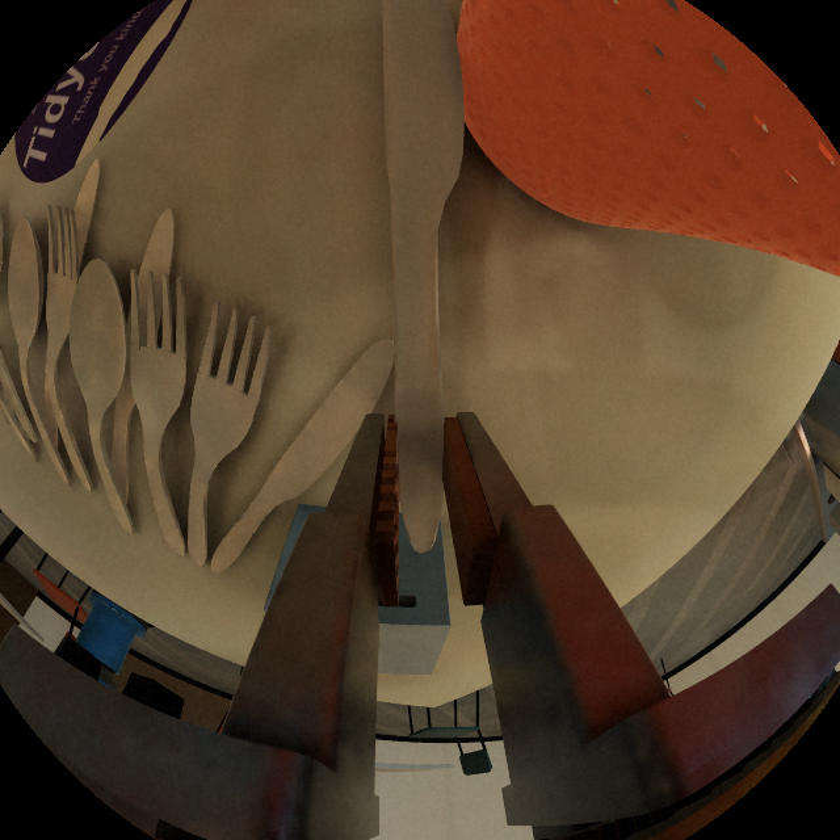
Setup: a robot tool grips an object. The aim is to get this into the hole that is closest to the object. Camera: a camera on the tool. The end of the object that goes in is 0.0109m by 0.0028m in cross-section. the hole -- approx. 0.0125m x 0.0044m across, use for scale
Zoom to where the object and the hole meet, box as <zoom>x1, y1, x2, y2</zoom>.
<zoom>330, 430, 520, 620</zoom>
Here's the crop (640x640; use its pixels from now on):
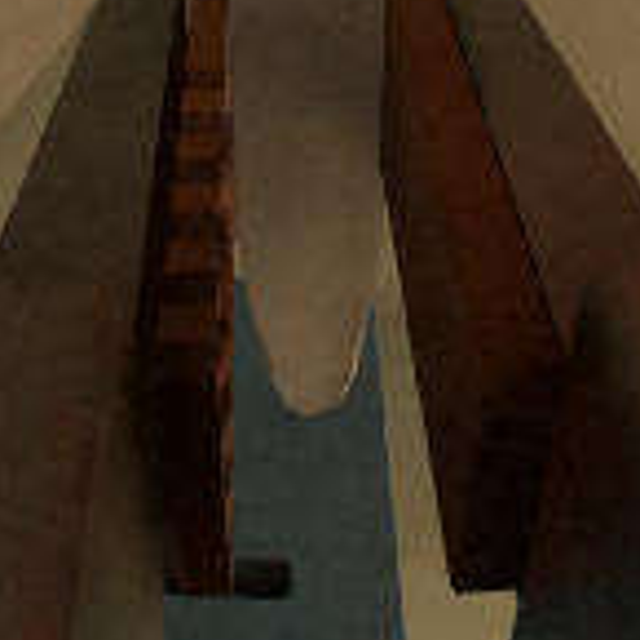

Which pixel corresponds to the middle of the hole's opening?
(224, 577)

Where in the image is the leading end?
(313, 405)

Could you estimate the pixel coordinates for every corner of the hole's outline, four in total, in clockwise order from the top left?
(157, 553), (291, 560), (292, 599), (155, 592)

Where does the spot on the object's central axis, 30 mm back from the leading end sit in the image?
(304, 78)

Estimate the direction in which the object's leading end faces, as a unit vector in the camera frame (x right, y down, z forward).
[0.02, 0.92, 0.40]

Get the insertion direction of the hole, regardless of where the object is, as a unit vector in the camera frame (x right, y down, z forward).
[-0.09, 0.87, 0.48]

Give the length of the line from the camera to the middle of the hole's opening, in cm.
11.1 cm

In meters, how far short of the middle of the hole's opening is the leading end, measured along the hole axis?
0.0232 m

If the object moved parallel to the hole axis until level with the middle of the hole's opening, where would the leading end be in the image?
(288, 556)

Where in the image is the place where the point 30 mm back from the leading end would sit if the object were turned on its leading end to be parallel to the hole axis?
(360, 103)

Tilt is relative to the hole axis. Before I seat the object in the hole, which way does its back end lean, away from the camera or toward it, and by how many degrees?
Away from the camera, by 4.8 degrees.

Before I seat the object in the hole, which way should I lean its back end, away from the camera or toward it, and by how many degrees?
Toward the camera, by 4.8 degrees.

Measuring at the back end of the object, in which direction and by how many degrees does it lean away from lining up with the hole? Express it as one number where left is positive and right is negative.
+7.2°

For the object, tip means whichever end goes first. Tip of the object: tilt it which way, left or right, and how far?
7.2° to the left

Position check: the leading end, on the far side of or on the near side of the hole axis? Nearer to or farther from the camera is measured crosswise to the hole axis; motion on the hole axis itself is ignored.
Far side

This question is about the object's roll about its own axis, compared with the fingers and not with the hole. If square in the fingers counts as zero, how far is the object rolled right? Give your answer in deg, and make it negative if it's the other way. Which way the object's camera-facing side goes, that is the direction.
+0.4
